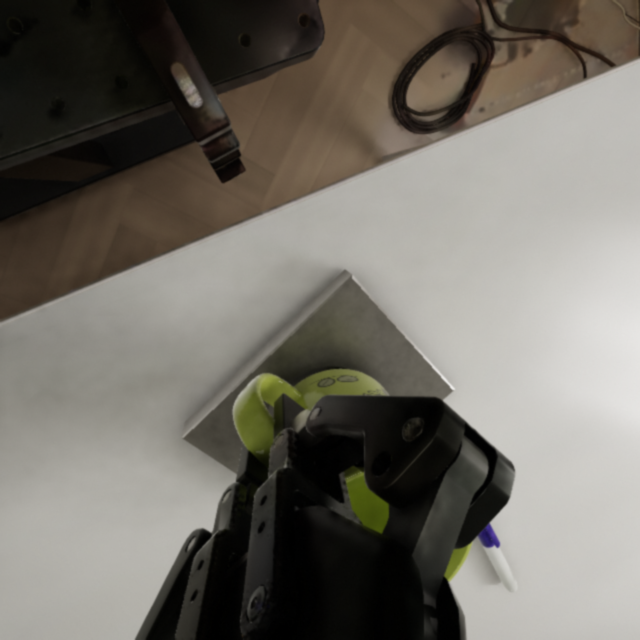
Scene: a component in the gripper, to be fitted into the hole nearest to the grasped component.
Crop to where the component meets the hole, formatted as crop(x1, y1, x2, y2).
crop(160, 290, 480, 610)
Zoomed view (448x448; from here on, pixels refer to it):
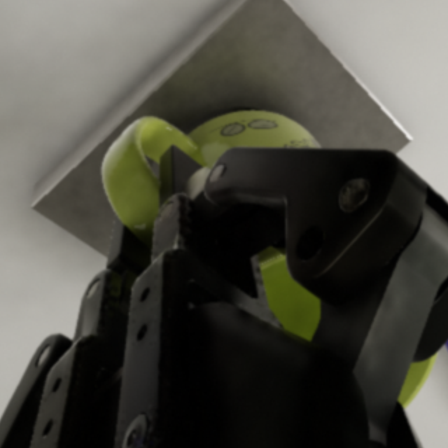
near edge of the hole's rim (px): (204, 113)
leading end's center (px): (244, 189)
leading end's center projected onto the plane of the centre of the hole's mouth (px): (233, 164)

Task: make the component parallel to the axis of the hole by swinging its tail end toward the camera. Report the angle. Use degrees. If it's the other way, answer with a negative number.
-3

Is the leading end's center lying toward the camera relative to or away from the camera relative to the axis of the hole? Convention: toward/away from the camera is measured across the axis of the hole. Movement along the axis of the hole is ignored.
toward

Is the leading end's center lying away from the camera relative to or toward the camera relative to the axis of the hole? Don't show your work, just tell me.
toward
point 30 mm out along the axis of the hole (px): (243, 217)
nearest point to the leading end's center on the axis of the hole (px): (240, 207)
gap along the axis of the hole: 22.5 mm
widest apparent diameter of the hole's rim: 163 px
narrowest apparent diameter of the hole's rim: 134 px
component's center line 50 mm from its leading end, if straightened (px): (275, 266)
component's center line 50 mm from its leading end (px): (272, 261)
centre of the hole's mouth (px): (230, 180)
